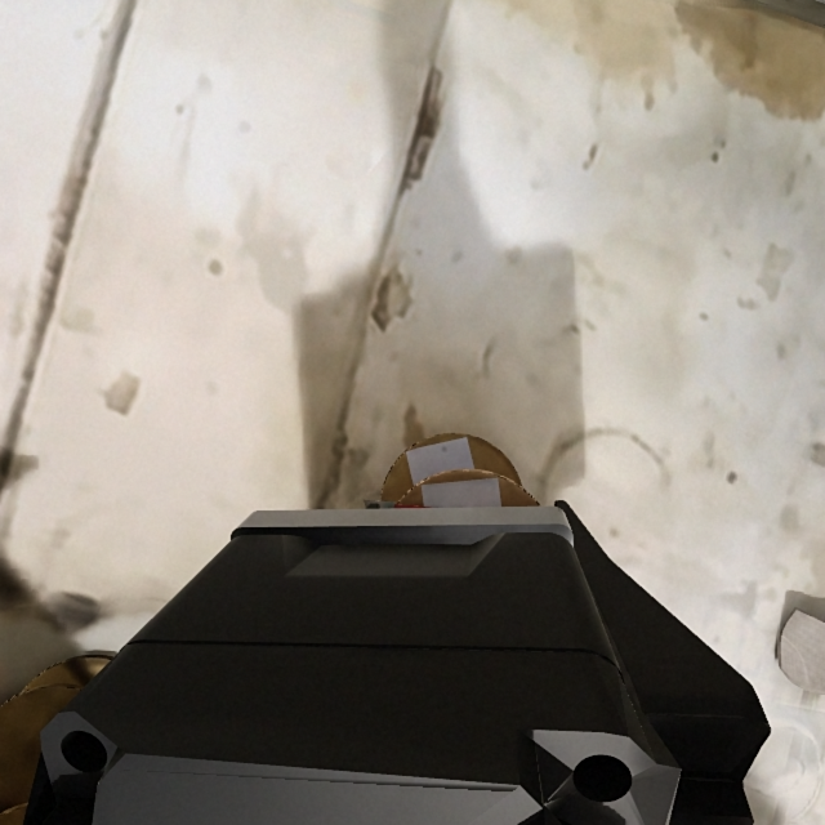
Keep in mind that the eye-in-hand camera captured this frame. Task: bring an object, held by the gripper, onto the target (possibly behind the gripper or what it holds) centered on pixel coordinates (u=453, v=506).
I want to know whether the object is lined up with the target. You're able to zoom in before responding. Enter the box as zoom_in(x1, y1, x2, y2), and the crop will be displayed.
zoom_in(280, 410, 580, 710)
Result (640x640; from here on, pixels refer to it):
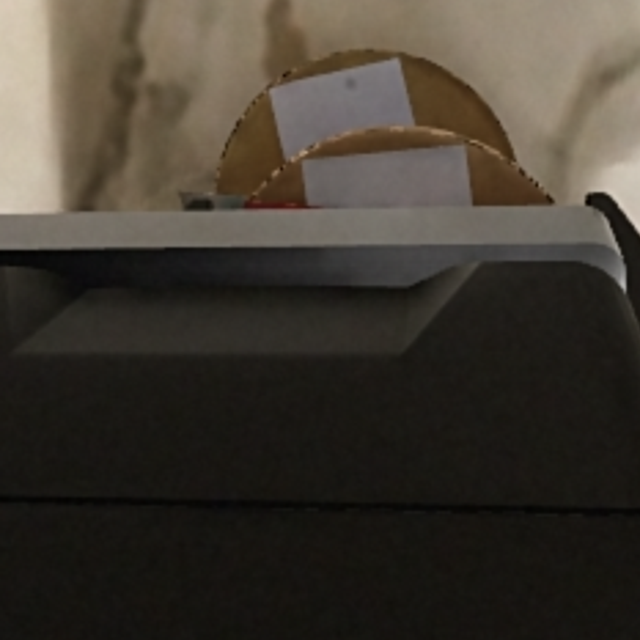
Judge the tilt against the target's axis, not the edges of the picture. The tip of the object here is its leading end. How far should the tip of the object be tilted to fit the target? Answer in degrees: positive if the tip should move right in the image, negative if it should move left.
-13°
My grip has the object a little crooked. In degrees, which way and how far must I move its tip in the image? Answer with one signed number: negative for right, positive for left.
13°
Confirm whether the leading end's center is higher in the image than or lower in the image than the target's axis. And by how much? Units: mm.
Lower, 9.7 mm
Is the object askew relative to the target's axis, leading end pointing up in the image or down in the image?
Up
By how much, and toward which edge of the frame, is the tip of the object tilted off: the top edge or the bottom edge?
7° toward the top edge
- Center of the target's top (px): (370, 205)
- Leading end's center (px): (401, 307)
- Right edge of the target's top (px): (524, 202)
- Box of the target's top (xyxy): [215, 47, 523, 362]
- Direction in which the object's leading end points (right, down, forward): [0.13, -0.12, 0.98]
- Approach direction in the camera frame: [-0.09, 0.00, 1.00]
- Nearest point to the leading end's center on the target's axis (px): (406, 242)
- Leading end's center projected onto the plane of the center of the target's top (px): (366, 259)
